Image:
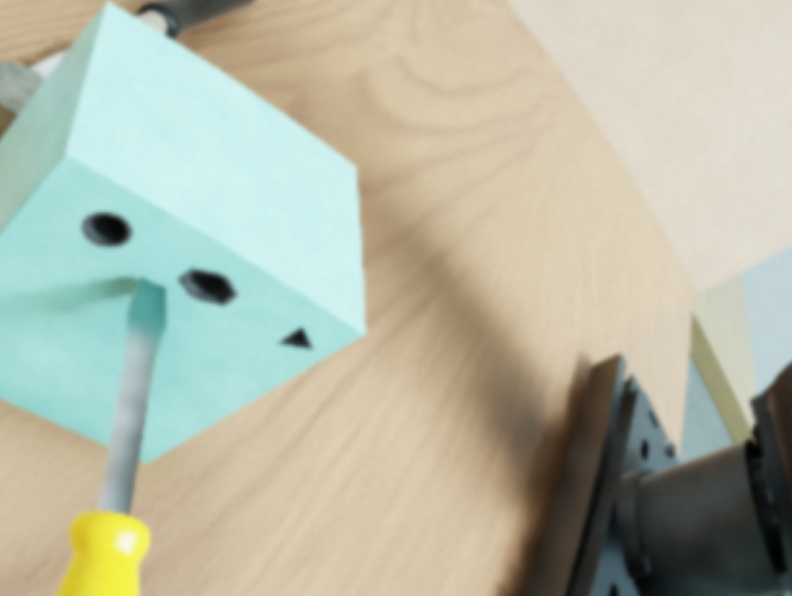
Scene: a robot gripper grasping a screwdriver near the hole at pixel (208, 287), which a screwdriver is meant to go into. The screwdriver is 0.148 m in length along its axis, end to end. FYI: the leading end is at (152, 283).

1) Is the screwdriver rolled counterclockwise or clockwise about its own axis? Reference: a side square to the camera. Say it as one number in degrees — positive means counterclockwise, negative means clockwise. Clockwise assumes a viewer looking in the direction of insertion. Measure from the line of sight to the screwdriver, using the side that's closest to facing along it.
-23
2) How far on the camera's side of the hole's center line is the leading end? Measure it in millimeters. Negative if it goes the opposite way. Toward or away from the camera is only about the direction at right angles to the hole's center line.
0.4
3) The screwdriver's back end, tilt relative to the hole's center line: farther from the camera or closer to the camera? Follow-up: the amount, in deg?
4 degrees farther
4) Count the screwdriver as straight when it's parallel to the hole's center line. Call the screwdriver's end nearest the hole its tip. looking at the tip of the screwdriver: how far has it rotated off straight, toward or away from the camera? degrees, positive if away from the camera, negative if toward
-4°
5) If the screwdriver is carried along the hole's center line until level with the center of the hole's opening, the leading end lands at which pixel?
(153, 278)
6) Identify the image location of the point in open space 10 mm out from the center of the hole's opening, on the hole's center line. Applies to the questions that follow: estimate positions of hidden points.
(204, 330)
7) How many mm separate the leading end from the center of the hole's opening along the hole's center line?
1.2 mm
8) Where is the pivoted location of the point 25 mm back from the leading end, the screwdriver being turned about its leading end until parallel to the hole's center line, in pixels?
(135, 400)
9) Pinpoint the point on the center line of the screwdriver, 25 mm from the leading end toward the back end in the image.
(131, 405)
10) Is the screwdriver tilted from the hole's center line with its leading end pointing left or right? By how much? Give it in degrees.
1 degree right
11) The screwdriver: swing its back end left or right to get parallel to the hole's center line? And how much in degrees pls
1 degree right
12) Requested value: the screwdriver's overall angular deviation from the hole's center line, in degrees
4
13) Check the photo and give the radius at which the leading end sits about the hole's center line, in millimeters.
9.9
